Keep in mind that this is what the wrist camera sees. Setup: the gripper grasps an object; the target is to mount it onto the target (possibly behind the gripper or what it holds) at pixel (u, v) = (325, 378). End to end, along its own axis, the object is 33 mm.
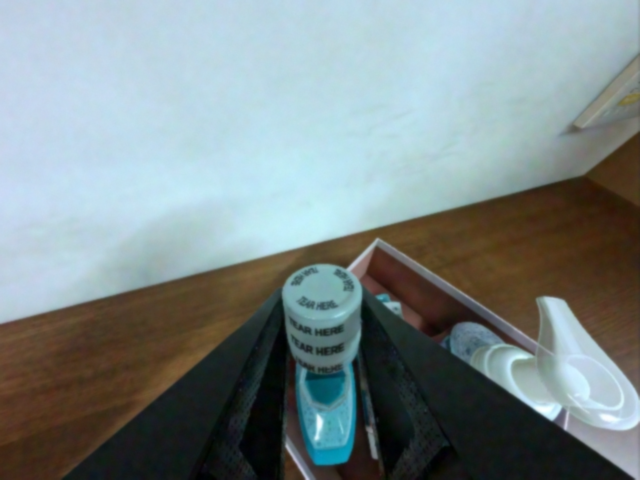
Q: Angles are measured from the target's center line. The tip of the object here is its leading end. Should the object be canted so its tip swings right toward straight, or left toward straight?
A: Left
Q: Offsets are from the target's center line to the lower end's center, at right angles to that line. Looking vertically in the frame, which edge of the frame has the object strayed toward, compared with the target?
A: The top edge
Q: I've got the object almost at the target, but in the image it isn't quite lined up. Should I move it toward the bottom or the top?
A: bottom
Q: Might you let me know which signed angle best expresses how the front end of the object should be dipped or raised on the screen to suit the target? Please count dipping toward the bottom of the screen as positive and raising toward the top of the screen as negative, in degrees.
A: -26°
